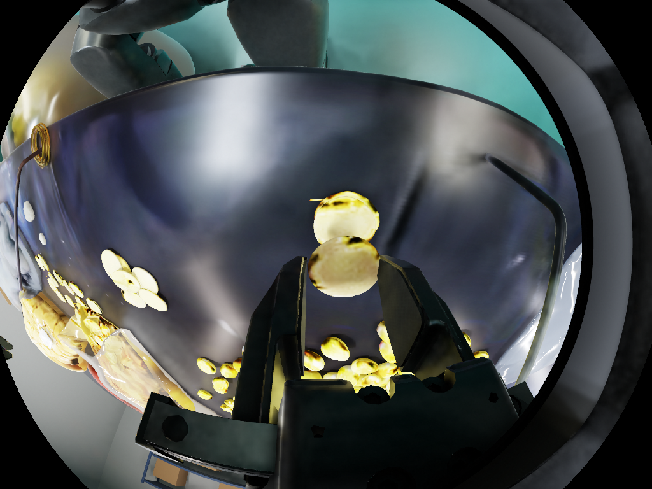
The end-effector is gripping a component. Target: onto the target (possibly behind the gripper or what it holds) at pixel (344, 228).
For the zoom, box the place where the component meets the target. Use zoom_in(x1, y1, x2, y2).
zoom_in(260, 160, 410, 310)
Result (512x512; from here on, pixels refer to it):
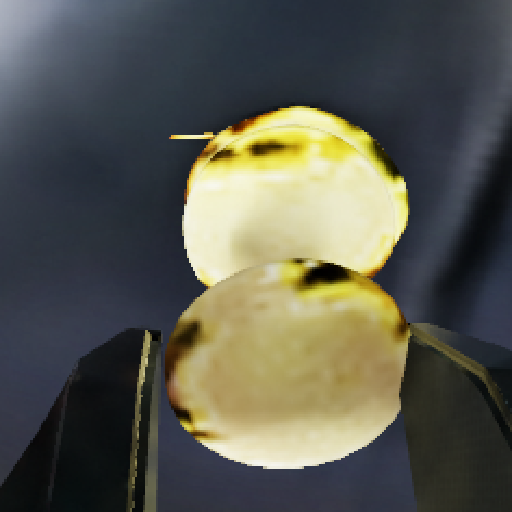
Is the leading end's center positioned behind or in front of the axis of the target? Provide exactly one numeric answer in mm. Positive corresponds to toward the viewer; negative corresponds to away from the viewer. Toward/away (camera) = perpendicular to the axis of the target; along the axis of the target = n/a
-6.1
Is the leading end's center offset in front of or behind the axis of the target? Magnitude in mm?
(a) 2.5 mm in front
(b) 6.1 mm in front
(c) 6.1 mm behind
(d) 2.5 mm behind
c
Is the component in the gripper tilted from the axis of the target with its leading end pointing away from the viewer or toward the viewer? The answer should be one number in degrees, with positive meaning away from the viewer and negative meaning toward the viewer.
+7
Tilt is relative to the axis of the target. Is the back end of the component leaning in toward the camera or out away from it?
toward
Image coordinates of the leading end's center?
(291, 364)
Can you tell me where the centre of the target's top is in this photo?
(289, 234)
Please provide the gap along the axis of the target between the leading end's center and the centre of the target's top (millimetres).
25.5 mm
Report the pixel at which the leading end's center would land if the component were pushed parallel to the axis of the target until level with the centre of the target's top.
(288, 267)
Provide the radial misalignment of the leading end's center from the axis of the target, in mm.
6.1 mm
